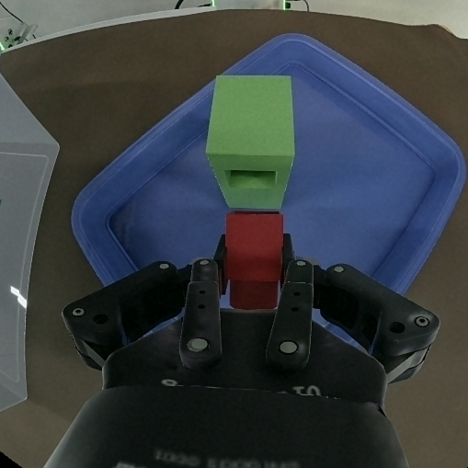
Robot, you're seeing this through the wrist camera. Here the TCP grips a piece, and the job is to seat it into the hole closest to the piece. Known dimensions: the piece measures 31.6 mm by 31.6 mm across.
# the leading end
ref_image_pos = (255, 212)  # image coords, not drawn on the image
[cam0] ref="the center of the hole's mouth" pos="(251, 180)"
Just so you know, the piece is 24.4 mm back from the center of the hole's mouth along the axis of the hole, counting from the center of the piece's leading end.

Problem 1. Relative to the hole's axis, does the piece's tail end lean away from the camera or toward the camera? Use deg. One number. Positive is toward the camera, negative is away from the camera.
-17

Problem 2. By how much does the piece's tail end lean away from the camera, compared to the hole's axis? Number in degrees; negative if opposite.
17
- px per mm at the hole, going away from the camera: 0.5

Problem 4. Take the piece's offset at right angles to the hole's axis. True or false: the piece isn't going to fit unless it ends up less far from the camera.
False

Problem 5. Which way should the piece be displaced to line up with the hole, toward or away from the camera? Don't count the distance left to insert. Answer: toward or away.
away
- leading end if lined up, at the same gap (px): (250, 215)
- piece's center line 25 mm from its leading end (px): (255, 253)
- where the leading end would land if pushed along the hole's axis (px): (257, 174)
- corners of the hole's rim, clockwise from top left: (223, 169), (278, 171), (275, 188), (229, 187)

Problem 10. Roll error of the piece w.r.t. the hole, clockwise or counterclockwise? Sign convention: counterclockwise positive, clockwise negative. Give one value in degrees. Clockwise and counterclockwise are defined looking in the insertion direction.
1
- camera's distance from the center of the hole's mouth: 17.9 cm
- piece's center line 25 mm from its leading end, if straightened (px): (254, 253)

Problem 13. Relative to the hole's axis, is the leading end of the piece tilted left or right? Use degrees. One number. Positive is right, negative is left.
-1

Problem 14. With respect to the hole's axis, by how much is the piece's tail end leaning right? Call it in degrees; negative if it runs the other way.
1
